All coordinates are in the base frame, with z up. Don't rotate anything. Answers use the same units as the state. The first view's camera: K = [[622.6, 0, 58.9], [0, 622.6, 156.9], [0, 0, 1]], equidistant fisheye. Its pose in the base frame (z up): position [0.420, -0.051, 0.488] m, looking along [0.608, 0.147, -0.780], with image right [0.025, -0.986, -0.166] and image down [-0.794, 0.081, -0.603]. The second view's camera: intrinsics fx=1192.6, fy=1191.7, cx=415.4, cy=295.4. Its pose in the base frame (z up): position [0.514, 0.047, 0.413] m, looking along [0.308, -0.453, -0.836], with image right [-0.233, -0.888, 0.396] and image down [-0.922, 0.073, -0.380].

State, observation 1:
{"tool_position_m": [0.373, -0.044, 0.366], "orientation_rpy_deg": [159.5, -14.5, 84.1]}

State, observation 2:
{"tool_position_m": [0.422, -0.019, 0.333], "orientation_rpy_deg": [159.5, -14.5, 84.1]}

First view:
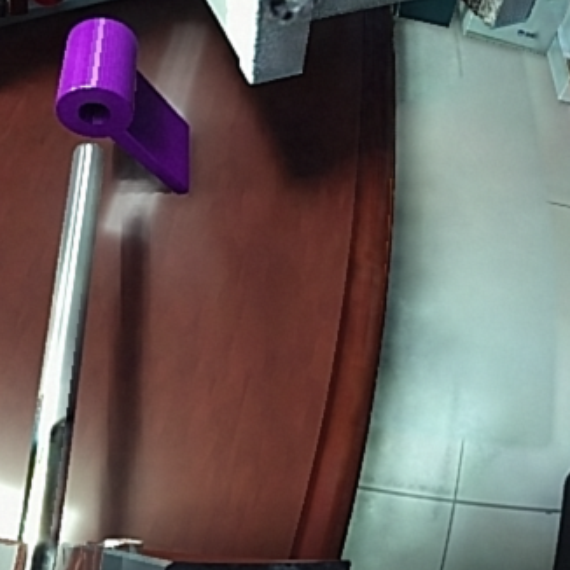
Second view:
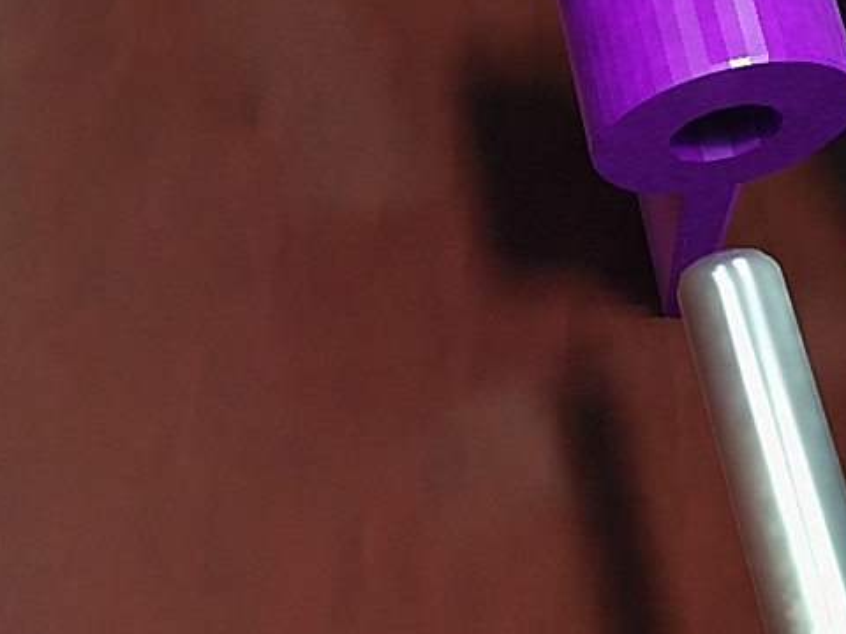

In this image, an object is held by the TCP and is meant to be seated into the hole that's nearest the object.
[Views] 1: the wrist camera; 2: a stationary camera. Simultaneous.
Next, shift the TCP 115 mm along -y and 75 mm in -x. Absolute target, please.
[0.347, -0.134, 0.333]

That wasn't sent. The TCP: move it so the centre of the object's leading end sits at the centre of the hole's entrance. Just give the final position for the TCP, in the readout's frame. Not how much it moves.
[0.434, -0.021, 0.337]

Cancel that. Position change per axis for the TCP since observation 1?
[0.049, 0.025, -0.033]
